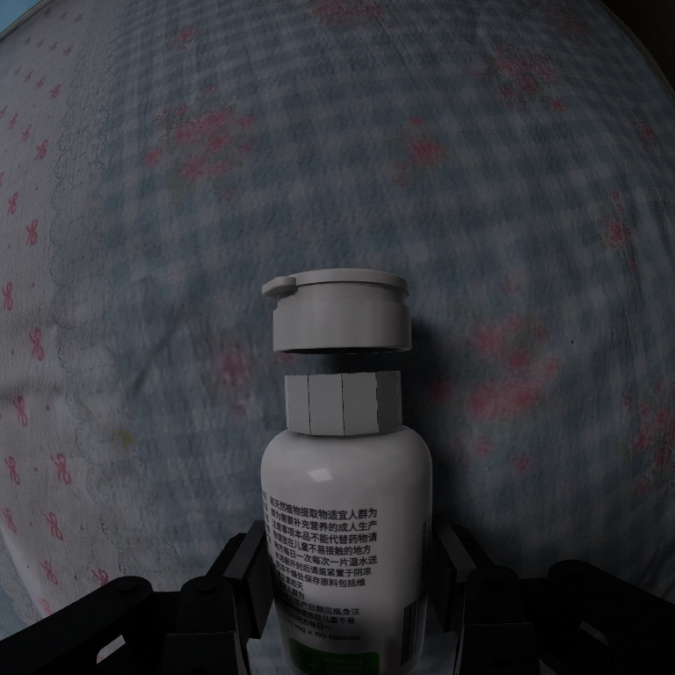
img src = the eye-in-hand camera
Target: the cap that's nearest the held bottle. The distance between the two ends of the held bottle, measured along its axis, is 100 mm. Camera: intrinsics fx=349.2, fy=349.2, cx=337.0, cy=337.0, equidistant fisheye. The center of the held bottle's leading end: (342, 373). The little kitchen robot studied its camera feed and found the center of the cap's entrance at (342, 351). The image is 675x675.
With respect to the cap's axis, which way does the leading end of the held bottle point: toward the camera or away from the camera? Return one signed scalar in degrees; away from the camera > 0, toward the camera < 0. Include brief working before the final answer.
If it were straight, the held bottle would be seen about 91° from end-on
It's seen about 90° from end-on
Its tail end leans 91 - 90 = 1° toward the camera, so its leading end points away from the camera
Final answer: +1
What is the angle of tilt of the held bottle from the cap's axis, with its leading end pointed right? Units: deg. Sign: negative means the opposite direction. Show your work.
Leading end at (342, 373)
50 mm back along its center line: (348, 537)
If it were straight, that would be at (344, 537)
The difference has a component of 3.3 px right
At about 3.34 px/mm, that's 3.3 / 3.34 = 1.0 mm
Its tail end leans asin(1.0 / 50) = 1° that way, so its leading end points left
Final answer: -1
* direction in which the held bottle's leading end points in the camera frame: [-0.04, -0.99, 0.10]
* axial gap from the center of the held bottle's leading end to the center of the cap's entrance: 6.1 mm
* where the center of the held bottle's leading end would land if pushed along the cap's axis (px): (341, 351)
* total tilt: 1 degree
